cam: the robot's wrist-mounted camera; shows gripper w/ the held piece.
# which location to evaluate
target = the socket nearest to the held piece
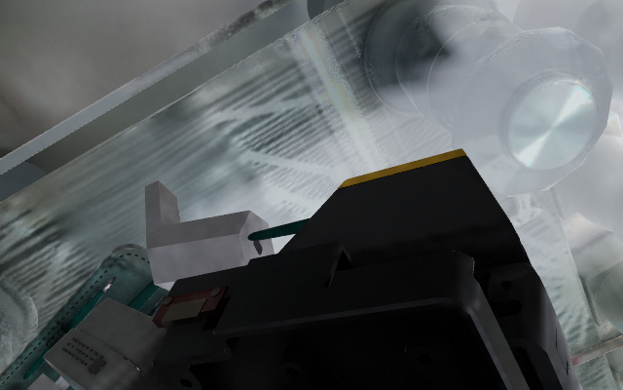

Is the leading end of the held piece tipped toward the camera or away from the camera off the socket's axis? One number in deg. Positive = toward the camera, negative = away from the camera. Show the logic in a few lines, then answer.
If it were straight, the held piece would be seen about 60° from end-on
It's seen about 52° from end-on
Its back end leans 60 - 52 = 8° toward the camera, so its leading end points away from the camera
Final answer: -8
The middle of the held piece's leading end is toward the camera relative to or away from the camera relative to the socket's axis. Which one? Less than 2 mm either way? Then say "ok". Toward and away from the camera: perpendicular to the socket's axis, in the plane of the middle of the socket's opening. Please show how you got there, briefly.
Leading end at (249, 237), socket at (258, 246)
Gap along the axis ≈ 1.0 mm
Pushed straight in, it lands at (246, 238)
Its miss has a component of 9.7 px toward the camera
Scale that way ≈ 1.31 px/mm
Offset = 9.7 / 1.31 = 7.4 mm
Final answer: toward
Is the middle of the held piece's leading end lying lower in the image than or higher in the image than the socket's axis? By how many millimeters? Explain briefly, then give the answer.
Leading end at (249, 237), socket at (258, 246)
Gap along the axis ≈ 1.0 mm
Pushed straight in, it lands at (246, 238)
Its miss has a component of 9.5 px up in the image
Scale that way ≈ 2.66 px/mm
Offset = 9.5 / 2.66 = 3.6 mm
Final answer: 3.6 mm higher
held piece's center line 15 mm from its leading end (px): (281, 230)
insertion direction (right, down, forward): [-0.90, 0.17, 0.40]
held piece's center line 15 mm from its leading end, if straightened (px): (285, 232)
